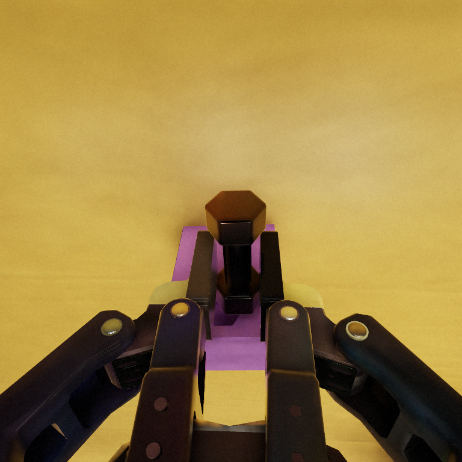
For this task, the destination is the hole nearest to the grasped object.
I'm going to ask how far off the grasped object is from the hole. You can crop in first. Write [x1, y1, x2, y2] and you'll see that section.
[140, 160, 360, 380]
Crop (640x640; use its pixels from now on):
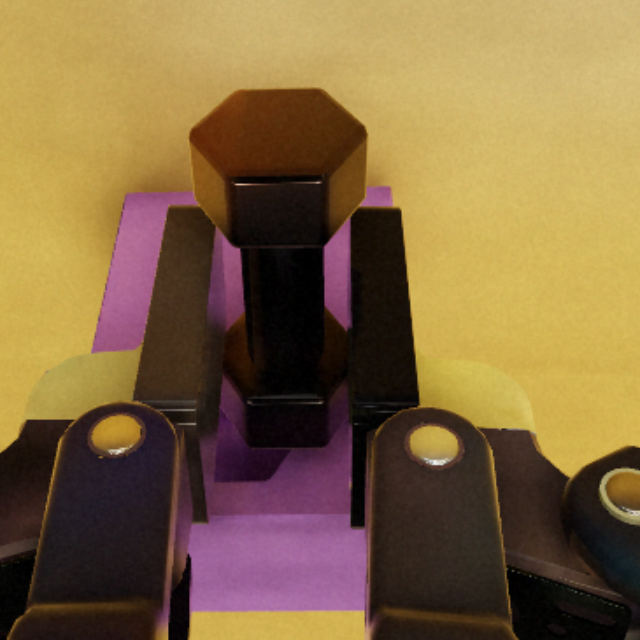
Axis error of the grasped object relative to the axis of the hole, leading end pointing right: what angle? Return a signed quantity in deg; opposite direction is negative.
-1
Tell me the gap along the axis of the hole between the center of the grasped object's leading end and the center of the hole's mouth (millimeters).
1 mm
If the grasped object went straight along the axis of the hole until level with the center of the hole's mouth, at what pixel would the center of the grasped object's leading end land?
[288, 409]
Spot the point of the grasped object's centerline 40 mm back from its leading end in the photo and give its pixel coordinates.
[279, 188]
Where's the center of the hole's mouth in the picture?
[224, 412]
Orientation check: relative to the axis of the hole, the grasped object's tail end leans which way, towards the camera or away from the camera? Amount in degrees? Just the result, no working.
0°
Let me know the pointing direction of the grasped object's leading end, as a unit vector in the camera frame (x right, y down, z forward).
[0.04, 0.78, 0.62]
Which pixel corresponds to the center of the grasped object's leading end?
[287, 402]
